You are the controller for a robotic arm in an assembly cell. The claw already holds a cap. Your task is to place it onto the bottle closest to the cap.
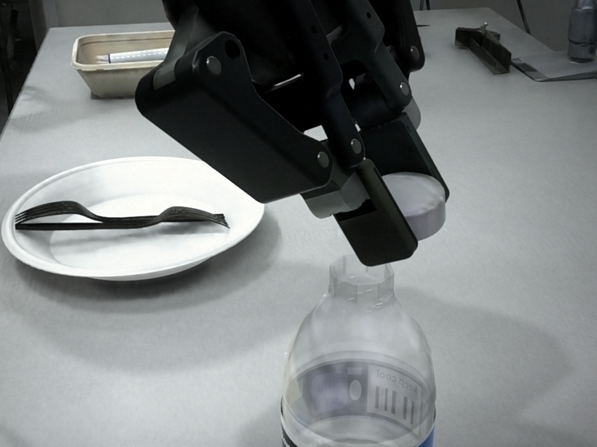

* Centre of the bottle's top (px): [361, 268]
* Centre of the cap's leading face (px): [404, 220]
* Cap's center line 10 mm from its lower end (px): [402, 197]
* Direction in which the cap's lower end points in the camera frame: [0.14, 0.82, 0.56]
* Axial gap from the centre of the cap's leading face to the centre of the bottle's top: 19 mm
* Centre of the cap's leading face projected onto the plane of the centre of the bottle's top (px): [402, 266]
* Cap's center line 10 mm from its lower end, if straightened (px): [406, 195]
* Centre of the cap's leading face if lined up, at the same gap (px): [362, 222]

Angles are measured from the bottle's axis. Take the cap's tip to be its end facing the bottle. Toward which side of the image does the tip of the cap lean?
Right

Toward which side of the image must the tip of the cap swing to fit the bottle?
Left

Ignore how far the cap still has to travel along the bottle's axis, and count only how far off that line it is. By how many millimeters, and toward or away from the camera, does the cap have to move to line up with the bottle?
3 mm toward the camera.

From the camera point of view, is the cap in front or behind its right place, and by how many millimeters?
Behind, 3 mm

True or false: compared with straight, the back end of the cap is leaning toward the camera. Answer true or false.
true

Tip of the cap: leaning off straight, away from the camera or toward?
Away
